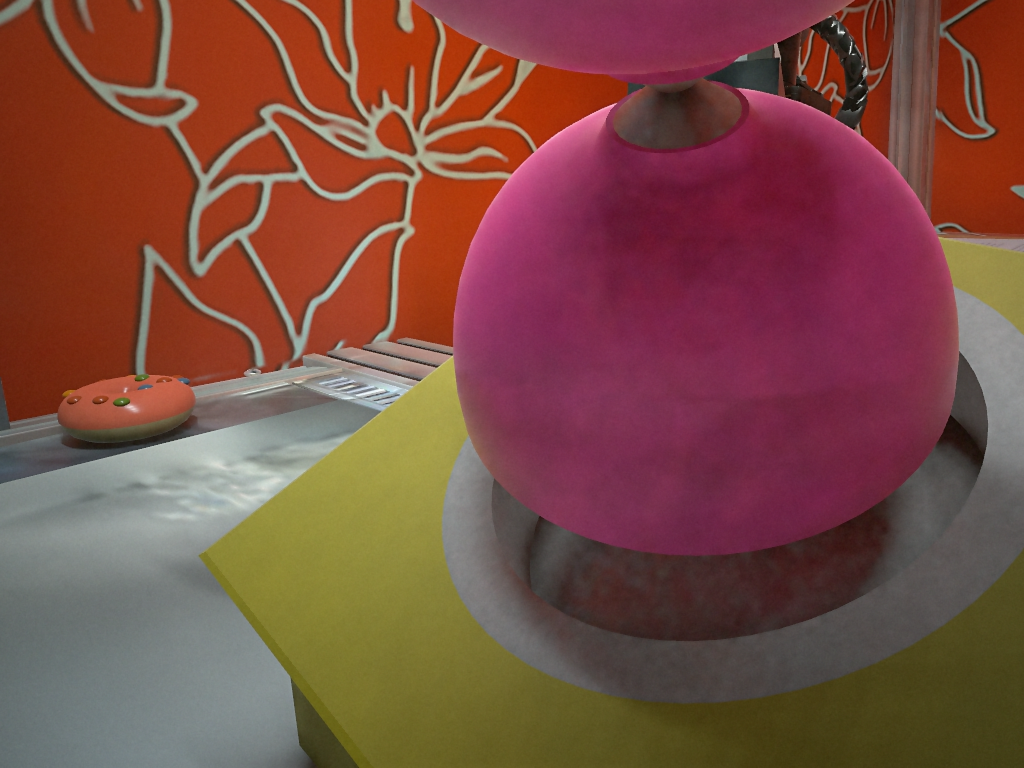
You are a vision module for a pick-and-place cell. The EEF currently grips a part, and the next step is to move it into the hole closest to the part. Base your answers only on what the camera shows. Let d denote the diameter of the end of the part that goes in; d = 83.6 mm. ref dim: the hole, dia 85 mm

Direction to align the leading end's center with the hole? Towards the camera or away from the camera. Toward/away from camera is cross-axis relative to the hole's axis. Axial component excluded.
towards
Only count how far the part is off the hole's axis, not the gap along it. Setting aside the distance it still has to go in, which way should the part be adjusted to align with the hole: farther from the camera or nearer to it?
Nearer
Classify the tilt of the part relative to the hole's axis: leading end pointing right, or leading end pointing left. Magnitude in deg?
left, 10 degrees
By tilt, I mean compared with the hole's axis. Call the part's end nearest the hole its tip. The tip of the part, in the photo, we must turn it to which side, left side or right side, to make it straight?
right
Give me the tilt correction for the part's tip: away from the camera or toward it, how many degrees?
Toward the camera, 8°
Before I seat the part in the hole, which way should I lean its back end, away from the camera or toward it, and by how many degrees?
Away from the camera, by 8 degrees.
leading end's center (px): (694, 356)
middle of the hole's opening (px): (716, 435)
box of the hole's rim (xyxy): [492, 289, 987, 639]
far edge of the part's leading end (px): (653, 221)
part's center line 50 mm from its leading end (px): (674, 97)
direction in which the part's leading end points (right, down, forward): [0.19, 0.70, 0.69]
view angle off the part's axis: 46 degrees
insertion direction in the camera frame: [0.36, 0.75, 0.56]
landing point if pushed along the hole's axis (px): (710, 404)
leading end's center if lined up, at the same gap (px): (700, 386)
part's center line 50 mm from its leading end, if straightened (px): (606, 95)
